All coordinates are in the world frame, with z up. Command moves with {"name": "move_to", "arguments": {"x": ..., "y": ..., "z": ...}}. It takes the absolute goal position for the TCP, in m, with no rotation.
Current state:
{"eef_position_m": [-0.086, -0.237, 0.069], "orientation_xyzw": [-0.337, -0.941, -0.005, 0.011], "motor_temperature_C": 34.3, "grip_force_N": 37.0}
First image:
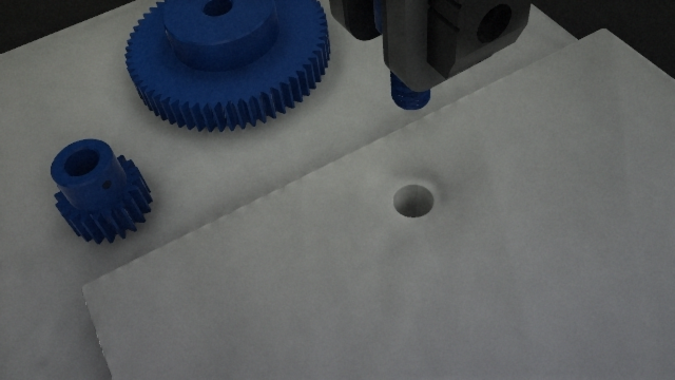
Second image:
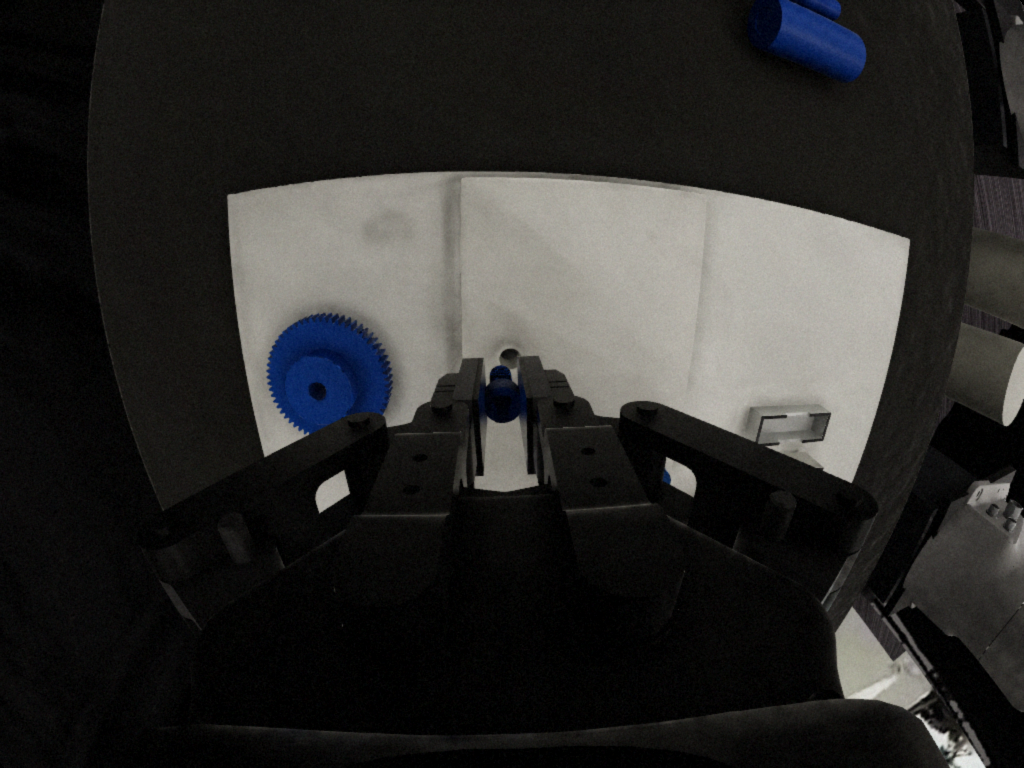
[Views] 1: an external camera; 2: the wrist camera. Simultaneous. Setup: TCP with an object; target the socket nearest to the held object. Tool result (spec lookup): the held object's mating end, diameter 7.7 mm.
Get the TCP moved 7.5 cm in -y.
{"name": "move_to", "arguments": {"x": -0.086, "y": -0.312, "z": 0.069}}
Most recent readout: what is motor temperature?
34.3 C
